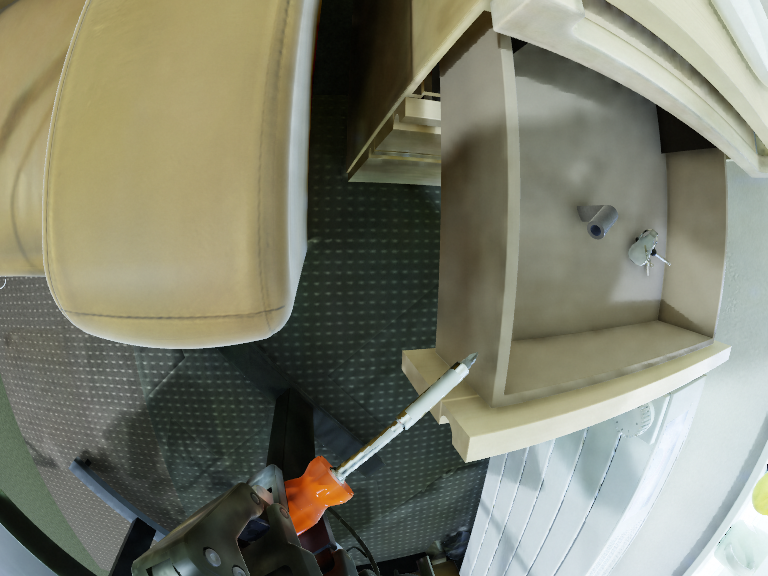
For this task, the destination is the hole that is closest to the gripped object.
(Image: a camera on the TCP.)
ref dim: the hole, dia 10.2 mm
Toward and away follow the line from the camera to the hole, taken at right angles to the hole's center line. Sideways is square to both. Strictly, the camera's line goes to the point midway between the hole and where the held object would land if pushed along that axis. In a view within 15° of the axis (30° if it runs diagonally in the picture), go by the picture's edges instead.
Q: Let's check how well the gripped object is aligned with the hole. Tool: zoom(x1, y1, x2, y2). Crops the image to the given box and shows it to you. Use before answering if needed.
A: zoom(390, 210, 610, 430)
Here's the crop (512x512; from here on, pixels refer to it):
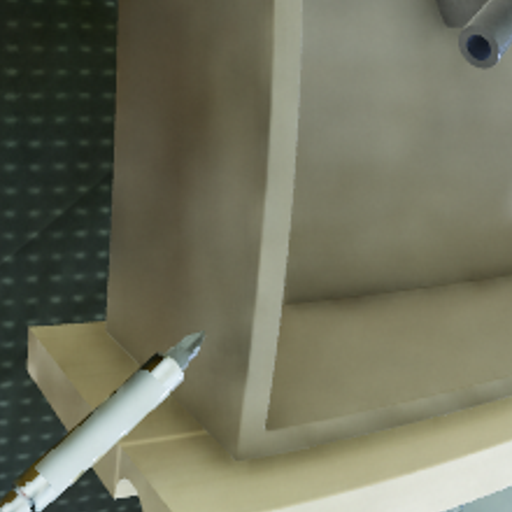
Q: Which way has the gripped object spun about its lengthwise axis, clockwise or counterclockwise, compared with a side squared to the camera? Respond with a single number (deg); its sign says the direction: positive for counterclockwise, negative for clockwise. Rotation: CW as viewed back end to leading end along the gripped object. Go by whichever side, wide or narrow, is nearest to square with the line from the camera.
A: 16
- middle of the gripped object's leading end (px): [204, 332]
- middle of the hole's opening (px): [478, 47]
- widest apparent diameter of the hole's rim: 28 px
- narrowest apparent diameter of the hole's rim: 21 px
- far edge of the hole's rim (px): [471, 55]
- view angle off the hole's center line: 38°
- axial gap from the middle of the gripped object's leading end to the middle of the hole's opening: 154.7 mm
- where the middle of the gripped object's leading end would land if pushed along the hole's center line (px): [481, 44]
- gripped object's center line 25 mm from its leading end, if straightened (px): [133, 397]
